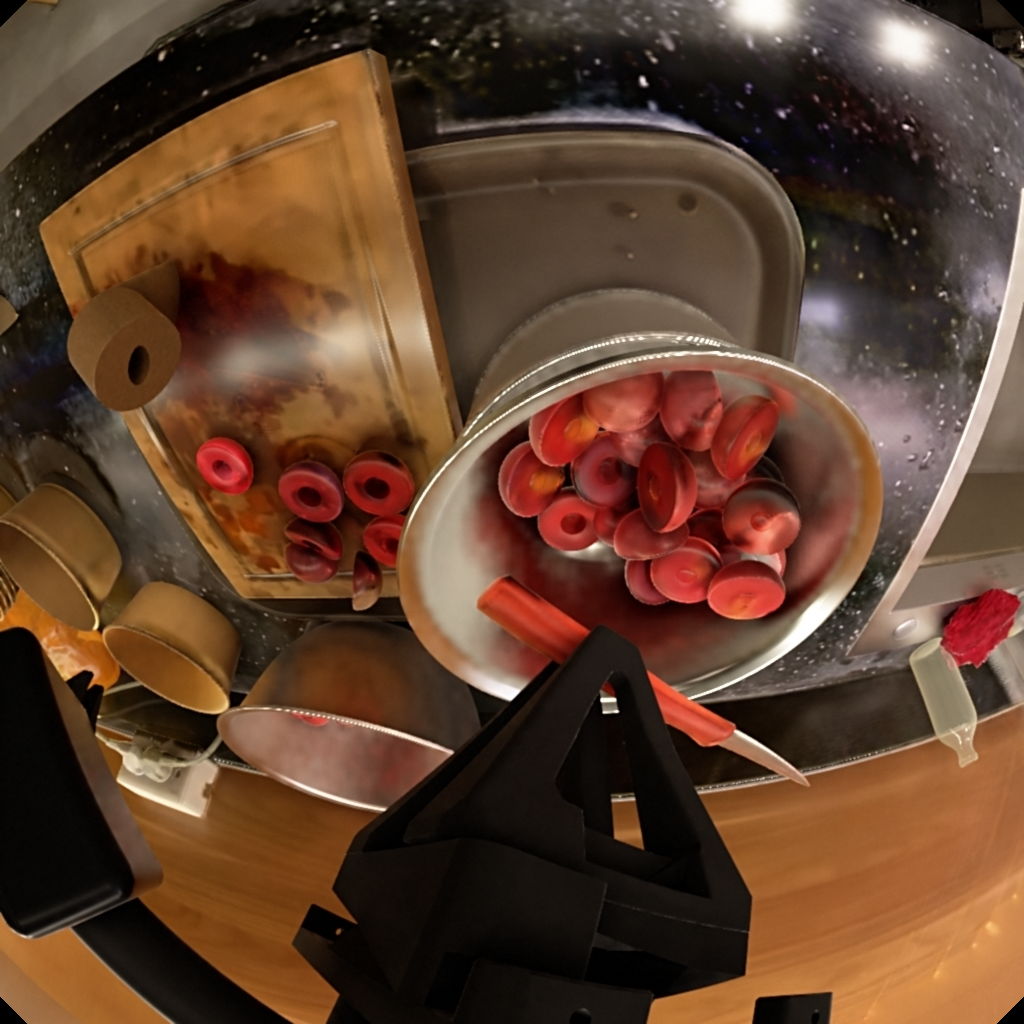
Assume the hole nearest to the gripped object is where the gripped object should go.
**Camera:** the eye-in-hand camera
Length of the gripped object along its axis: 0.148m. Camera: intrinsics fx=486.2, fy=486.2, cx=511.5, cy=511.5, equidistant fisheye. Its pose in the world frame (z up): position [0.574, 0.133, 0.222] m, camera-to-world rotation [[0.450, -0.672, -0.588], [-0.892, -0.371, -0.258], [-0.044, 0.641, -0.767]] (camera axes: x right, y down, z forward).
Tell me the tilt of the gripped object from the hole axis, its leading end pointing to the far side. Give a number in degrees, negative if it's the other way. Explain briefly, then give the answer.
If it were straight, the gripped object would be seen about 90° from end-on
It's seen about 99° from end-on
Its back end leans 99 - 90 = 9° to the far side, so its leading end points to the near side
Answer: -9

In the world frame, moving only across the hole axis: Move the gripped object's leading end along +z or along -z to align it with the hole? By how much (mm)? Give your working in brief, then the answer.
Move toward the bottom of the picture ≈ 17.0 mm, along [-0.66, 0.30, 0.69]
Move to the far side ≈ 3.2 mm, along [-0.75, -0.26, -0.60]
z: 17.0 × 0.69 + 3.2 × -0.6 = 9.8 mm
Answer: 9.8 mm +z

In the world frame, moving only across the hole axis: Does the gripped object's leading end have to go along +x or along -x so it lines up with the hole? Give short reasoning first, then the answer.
Move toward the bottom of the picture ≈ 17.0 mm, along [-0.66, 0.30, 0.69]
Move to the far side ≈ 3.2 mm, along [-0.75, -0.26, -0.60]
x: 17.0 × -0.66 + 3.2 × -0.75 = -13.6 mm
Answer: -x

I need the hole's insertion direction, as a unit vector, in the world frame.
[0.00, 0.92, -0.39]

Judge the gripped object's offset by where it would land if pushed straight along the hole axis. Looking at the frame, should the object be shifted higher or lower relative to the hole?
Lower
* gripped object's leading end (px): (486, 589)
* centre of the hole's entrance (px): (139, 365)
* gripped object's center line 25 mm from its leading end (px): (561, 639)
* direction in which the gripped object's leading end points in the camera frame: [-0.81, -0.58, -0.11]
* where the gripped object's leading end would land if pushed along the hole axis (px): (165, 326)
